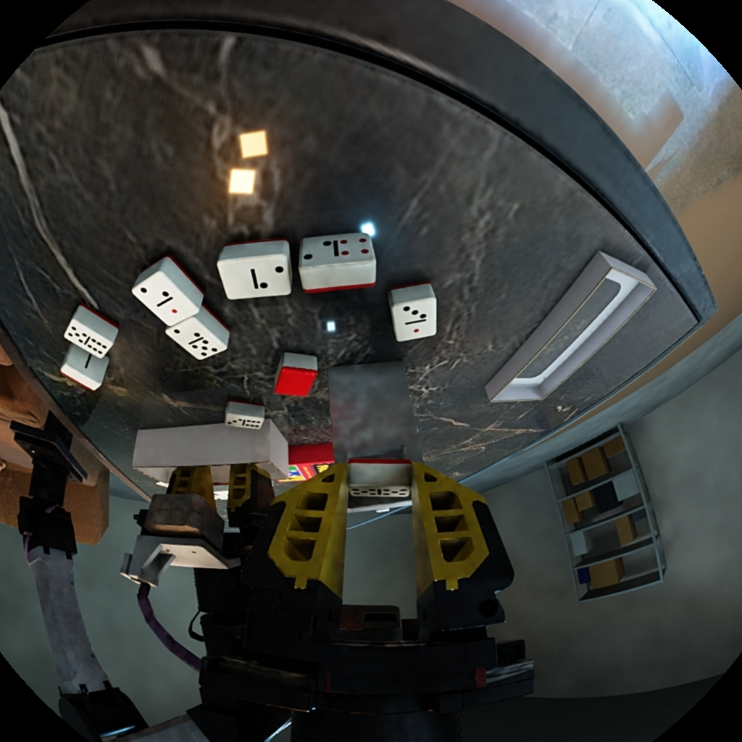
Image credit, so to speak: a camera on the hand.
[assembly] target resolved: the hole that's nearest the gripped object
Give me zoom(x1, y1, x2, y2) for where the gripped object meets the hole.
zoom(320, 400, 480, 560)
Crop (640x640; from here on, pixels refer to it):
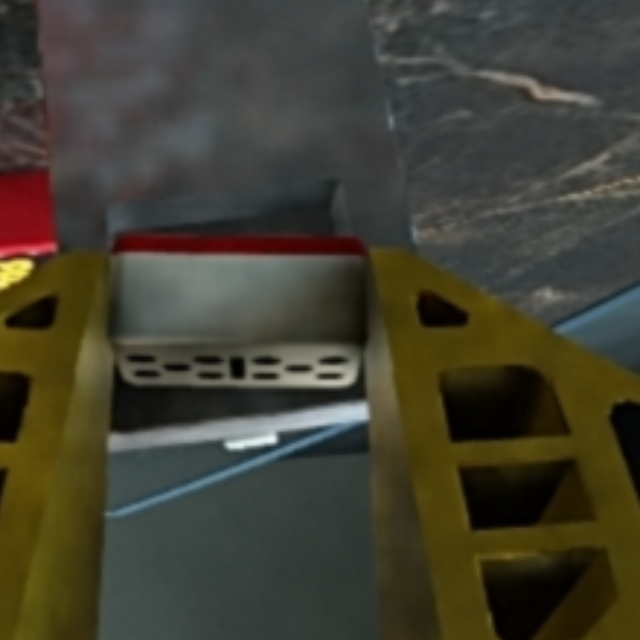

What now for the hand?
Tilt the gripped object's tail end 4.0° to the right and 2.1° toward the bottom of the picture, pivoting on its leading end. Roll it 9.0° anticlockwise, as seen from its tail end. Shift the gripped object 15 mm toward the top of the picture. Then push it straight in.
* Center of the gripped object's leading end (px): (239, 338)
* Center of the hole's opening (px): (233, 251)
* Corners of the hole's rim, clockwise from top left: (104, 204), (342, 177), (364, 296), (118, 326)
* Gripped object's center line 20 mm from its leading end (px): (237, 293)
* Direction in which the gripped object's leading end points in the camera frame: [0.04, 0.58, 0.82]
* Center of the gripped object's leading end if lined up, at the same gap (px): (237, 229)
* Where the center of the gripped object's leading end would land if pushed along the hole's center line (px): (235, 354)
